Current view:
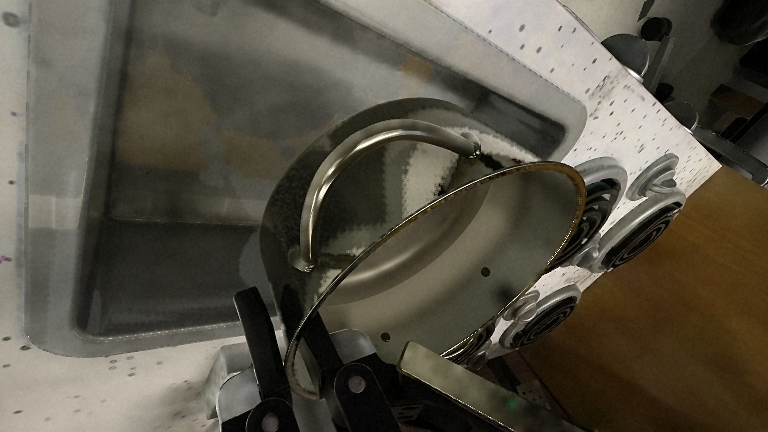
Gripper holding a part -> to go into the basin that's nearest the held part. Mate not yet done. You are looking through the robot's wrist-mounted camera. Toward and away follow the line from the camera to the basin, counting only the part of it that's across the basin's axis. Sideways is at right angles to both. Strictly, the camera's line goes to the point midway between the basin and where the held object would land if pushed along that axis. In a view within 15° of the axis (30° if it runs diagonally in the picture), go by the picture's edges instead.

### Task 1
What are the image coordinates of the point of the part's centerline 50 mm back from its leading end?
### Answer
(433, 279)
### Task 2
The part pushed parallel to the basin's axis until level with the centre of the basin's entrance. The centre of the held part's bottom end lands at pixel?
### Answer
(374, 200)
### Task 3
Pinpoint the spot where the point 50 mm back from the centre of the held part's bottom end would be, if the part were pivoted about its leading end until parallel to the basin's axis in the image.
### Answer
(431, 280)
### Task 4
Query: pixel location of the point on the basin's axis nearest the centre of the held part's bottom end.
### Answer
(372, 218)
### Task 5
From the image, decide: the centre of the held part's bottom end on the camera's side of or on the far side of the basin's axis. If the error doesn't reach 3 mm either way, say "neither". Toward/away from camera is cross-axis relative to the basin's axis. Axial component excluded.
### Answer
Camera's side
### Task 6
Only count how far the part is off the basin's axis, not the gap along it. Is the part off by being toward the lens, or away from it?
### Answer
Toward the lens, 9.5 mm.
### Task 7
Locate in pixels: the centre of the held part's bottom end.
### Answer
(376, 201)
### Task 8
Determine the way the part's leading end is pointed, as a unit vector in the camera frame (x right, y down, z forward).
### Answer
[-0.48, -0.65, 0.59]
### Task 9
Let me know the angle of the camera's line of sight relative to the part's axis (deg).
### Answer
52 deg
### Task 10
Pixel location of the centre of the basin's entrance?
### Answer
(371, 216)
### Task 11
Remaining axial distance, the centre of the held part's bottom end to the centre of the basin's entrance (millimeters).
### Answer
1.4 mm
